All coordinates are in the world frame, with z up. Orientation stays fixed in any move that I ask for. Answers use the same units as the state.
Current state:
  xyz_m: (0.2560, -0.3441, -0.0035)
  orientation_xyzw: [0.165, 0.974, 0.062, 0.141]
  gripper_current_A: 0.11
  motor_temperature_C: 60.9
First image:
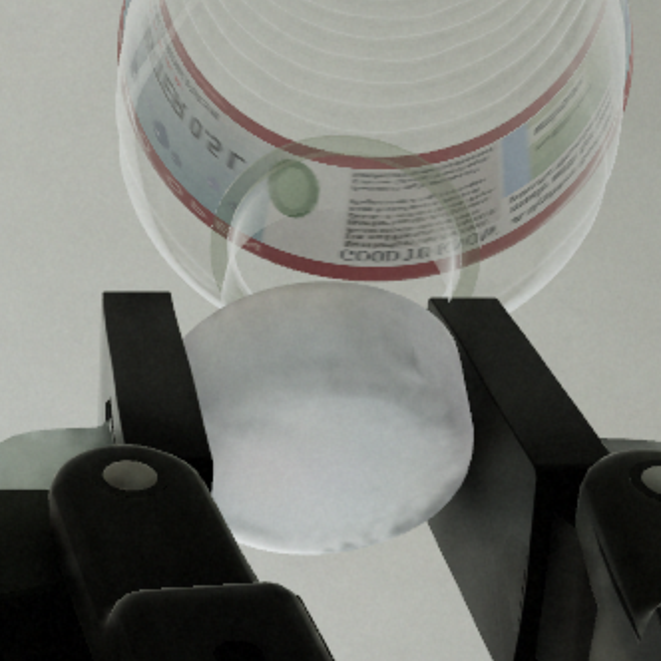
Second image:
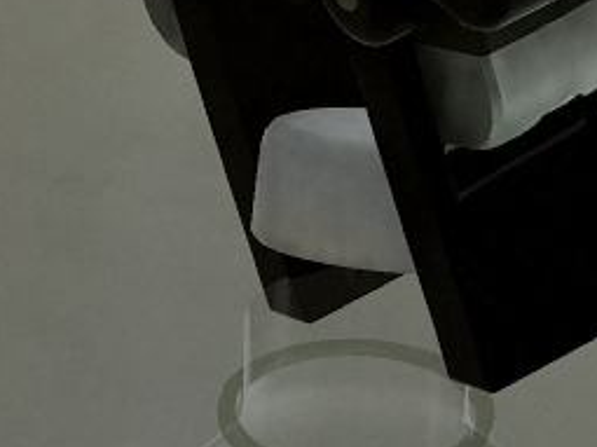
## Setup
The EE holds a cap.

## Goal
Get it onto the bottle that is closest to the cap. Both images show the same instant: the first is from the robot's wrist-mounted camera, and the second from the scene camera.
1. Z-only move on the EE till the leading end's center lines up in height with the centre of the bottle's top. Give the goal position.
(0.2560, -0.3441, -0.0117)
